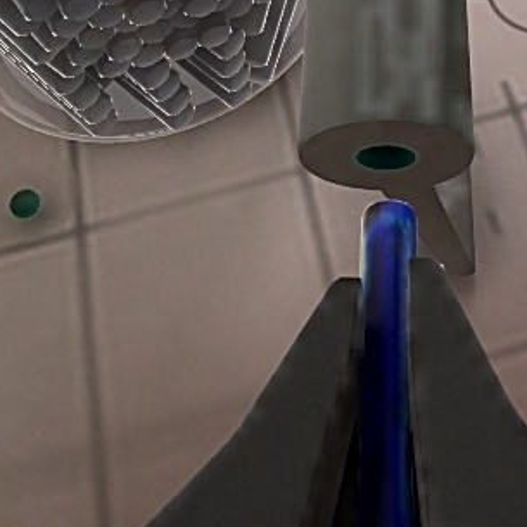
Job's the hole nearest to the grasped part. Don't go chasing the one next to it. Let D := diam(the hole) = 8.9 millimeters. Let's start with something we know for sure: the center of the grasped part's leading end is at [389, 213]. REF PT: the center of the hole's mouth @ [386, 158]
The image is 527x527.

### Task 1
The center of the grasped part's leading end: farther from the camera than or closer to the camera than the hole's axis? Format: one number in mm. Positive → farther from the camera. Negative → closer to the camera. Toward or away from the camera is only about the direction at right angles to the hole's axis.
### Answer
-8.6
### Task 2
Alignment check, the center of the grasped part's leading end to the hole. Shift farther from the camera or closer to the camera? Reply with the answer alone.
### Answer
Farther
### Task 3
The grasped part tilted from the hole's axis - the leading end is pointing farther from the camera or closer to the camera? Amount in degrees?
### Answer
Farther, 14 deg
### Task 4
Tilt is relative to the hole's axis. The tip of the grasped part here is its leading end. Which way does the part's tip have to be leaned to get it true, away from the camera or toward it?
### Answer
Toward
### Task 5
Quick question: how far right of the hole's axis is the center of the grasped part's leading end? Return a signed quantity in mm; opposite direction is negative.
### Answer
0.5
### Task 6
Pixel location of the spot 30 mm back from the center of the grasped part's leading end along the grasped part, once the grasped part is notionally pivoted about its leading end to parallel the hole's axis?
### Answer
[389, 462]
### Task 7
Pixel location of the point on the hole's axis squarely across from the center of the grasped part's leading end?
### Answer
[385, 234]
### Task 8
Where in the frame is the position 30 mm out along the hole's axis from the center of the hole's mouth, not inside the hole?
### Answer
[385, 371]
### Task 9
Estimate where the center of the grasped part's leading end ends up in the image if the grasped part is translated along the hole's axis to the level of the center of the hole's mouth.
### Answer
[389, 133]
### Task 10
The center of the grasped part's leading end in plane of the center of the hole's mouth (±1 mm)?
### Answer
No
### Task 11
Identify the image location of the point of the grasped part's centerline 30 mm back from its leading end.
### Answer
[388, 443]
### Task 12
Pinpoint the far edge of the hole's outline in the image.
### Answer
[386, 169]
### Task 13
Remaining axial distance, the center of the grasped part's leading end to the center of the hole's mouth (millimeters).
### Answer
11.7 mm
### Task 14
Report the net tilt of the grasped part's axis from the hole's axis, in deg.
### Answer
14 deg
